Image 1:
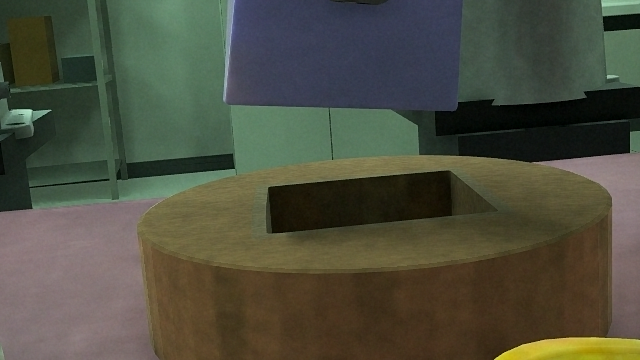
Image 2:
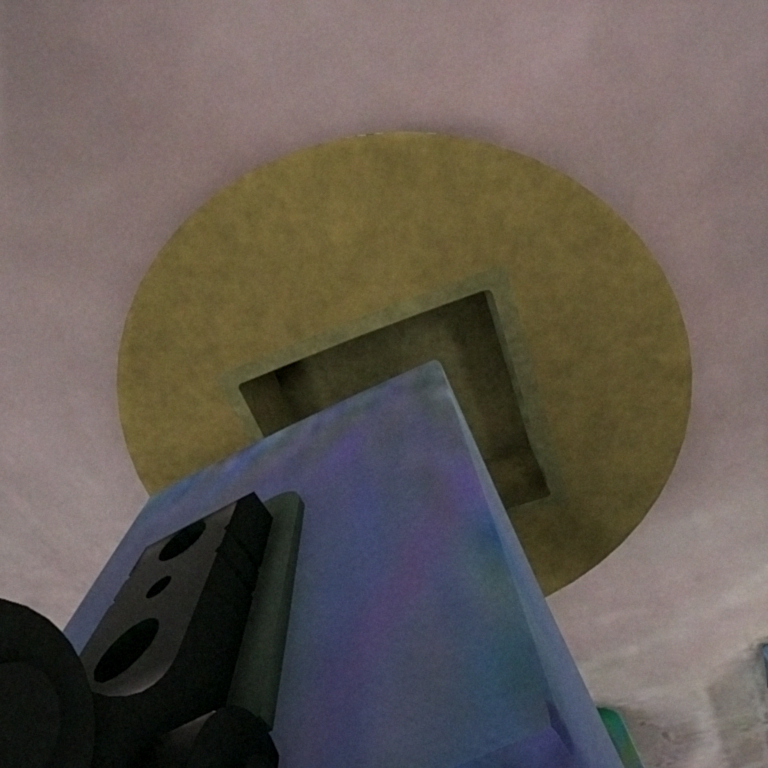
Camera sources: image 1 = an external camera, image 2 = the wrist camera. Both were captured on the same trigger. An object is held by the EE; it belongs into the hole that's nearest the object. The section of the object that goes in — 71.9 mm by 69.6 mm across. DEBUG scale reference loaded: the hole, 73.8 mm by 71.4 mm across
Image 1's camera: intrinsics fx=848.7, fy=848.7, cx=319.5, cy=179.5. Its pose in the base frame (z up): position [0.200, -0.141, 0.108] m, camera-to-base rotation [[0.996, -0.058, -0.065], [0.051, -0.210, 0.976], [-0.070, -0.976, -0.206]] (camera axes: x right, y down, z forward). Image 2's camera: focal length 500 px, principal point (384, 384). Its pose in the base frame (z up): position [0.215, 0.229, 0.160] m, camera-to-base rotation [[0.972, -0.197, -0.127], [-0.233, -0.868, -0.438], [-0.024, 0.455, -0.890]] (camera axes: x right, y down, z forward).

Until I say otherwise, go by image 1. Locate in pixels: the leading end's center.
(328, 106)

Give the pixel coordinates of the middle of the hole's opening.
(369, 198)

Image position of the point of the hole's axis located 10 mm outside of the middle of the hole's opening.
(368, 170)

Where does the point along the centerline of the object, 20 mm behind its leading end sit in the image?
(330, 46)

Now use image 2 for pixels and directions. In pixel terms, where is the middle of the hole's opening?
(399, 445)

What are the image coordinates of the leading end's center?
(353, 547)

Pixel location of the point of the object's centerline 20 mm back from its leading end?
(351, 612)

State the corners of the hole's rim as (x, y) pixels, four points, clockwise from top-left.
(227, 381), (490, 287), (553, 501), (332, 560)

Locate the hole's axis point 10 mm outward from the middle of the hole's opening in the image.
(400, 466)

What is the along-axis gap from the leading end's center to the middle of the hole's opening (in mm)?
34

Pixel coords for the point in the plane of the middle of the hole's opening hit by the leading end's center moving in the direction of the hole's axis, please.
(362, 462)

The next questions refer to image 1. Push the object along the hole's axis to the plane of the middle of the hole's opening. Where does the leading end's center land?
(334, 202)

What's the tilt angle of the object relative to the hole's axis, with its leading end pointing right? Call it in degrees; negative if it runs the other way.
-6

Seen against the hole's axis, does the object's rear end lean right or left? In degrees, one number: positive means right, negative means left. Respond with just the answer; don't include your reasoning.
6

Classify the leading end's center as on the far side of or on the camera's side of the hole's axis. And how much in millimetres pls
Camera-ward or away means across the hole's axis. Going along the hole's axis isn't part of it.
3 mm to the camera's side

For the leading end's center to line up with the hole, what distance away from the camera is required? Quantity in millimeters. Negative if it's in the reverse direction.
3

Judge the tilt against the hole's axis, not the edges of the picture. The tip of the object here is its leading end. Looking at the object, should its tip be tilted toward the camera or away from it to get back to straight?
away

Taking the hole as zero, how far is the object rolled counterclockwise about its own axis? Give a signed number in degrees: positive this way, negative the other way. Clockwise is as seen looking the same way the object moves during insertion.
4
